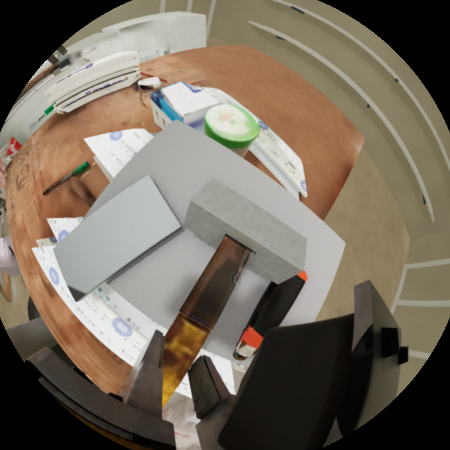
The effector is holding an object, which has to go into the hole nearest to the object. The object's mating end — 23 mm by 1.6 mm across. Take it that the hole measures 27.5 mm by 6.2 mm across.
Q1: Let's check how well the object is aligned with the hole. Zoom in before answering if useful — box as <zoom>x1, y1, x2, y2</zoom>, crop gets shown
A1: <zoom>160, 200, 300, 340</zoom>
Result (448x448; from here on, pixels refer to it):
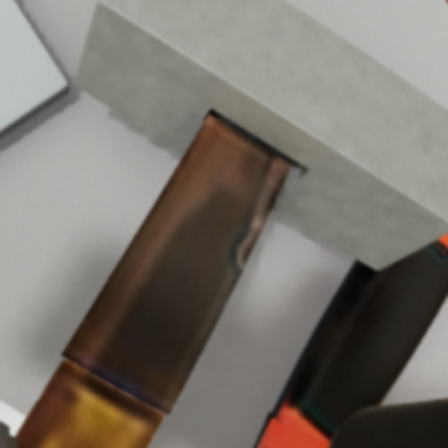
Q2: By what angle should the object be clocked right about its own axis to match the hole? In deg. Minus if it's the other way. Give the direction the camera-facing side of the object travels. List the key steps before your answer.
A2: Across its leading end, its midline runs from [209, 115] to [289, 165]
Matched to the hole, that would run from [209, 115] to [289, 166]
So it's rolled about 1° left
Final answer: 1
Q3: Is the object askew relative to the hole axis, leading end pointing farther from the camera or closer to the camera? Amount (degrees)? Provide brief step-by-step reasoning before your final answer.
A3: If it were straight, the object would be seen about 52° from end-on
It's seen about 56° from end-on
Its tail end leans 56 - 52 = 4° farther from the camera, so its leading end points closer to the camera
Final answer: Closer, 4°
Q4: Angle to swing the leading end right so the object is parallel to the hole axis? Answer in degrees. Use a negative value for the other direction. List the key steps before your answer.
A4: Leading end at [249, 141]
50 mm back along its center line: [146, 331]
If it were straight, that would be at [152, 329]
The difference has a component of 4.4 px left
At about 5.34 px/mm, that's 4.4 / 5.34 = 0.8 mm
Its tail end leans asin(0.8 / 50) = 1° that way, so its leading end points right
Final answer: -1
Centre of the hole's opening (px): [255, 145]
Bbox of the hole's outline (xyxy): [201, 107, 310, 181]
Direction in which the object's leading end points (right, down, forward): [0.43, -0.67, 0.60]
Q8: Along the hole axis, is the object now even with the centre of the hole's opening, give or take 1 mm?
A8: Yes
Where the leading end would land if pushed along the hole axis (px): [251, 138]
